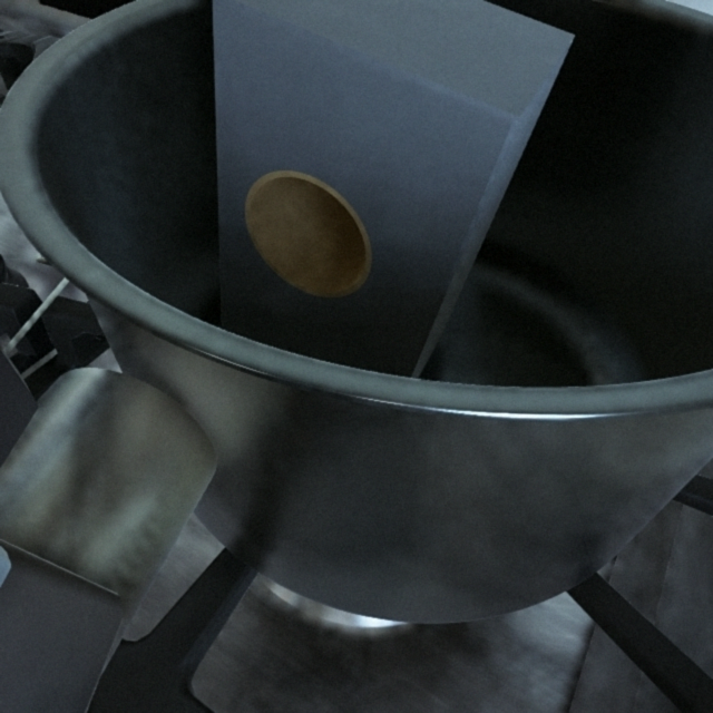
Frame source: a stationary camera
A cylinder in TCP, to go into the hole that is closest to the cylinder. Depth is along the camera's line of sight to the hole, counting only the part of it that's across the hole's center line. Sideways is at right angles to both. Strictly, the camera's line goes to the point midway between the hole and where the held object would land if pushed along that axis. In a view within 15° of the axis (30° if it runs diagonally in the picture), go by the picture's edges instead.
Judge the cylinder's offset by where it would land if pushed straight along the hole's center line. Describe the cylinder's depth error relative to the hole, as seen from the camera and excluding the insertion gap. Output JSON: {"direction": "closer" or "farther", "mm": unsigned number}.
{"direction": "closer", "mm": 2.2}
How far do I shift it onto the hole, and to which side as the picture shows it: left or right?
1.4 mm to the left
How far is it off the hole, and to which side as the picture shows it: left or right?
1.4 mm to the right
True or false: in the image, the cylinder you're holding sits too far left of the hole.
False
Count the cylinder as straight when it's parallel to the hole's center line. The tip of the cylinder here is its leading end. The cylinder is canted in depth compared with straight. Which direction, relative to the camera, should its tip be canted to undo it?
Toward the camera
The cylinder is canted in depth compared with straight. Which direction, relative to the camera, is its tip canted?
Away from the camera
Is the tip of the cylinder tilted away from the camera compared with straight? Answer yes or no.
yes
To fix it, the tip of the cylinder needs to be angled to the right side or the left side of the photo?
It needs to be angled to the right side.
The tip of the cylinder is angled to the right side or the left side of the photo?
It is angled to the left side.
